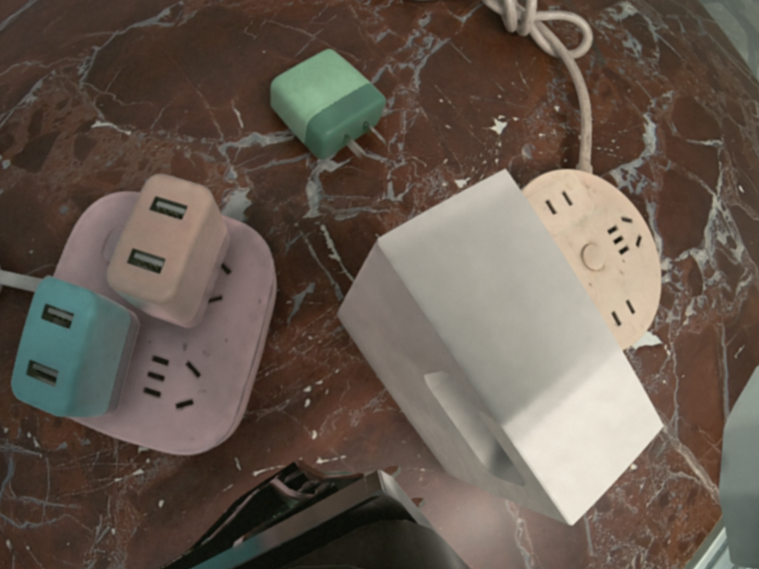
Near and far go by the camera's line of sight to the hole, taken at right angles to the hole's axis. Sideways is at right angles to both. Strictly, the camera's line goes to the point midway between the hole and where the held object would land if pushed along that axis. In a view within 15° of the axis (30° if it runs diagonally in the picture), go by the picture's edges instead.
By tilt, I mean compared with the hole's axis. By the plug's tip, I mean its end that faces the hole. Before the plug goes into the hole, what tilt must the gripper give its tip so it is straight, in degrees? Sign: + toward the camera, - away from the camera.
+23°

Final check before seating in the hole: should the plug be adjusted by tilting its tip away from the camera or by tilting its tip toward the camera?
It should be adjusted by tilting its tip 23° toward the camera.

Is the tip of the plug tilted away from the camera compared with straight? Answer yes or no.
yes

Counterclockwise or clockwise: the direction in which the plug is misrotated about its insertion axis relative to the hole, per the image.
clockwise

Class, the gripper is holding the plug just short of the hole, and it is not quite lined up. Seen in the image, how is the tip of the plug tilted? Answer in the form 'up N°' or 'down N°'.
up 11°

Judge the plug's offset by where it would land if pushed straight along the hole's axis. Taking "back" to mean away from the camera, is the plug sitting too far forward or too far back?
too far forward
